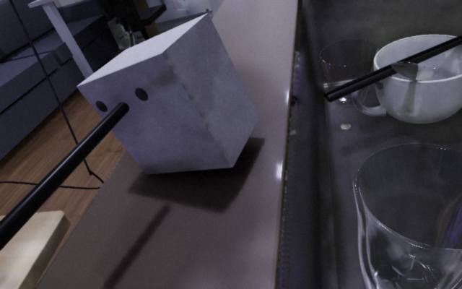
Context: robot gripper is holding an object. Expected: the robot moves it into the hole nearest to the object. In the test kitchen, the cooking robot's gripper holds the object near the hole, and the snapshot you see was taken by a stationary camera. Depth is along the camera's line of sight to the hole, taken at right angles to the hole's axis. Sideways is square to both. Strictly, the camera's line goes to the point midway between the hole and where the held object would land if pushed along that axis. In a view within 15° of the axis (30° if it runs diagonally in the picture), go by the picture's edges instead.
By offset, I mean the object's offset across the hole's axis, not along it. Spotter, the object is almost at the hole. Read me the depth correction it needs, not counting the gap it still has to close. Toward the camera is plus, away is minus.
+5.8 mm
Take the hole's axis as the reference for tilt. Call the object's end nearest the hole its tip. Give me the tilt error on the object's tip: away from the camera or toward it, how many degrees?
Toward the camera, 5°
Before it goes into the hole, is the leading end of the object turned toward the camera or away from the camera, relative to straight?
toward
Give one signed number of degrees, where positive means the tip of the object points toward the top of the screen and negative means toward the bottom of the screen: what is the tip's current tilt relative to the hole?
2
